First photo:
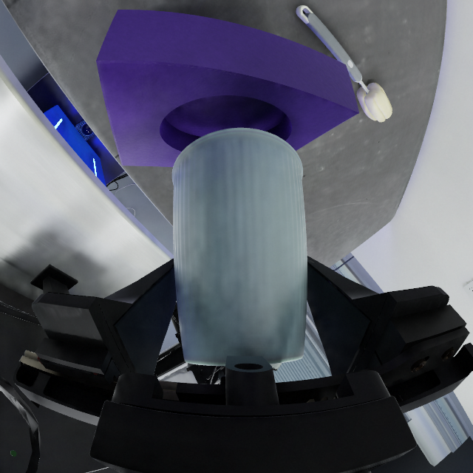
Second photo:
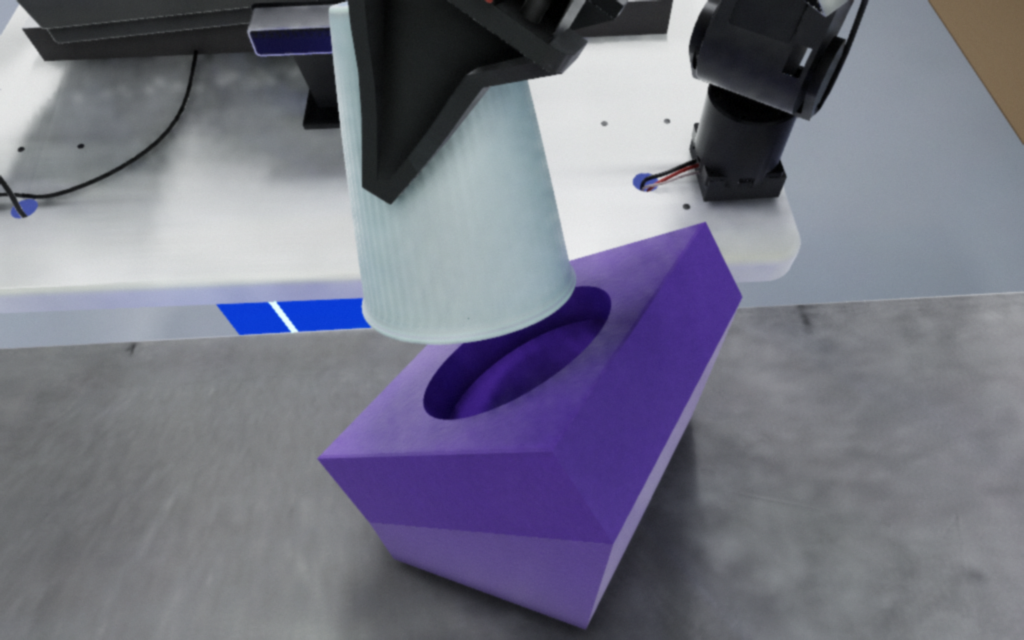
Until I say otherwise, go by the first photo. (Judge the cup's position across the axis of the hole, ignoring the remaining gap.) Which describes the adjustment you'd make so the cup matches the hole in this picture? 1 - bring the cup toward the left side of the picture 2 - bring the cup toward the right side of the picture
1

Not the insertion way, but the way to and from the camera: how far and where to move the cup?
1 mm farther from the camera

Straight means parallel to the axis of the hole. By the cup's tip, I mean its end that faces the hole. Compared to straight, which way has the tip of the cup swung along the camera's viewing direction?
Away from the camera
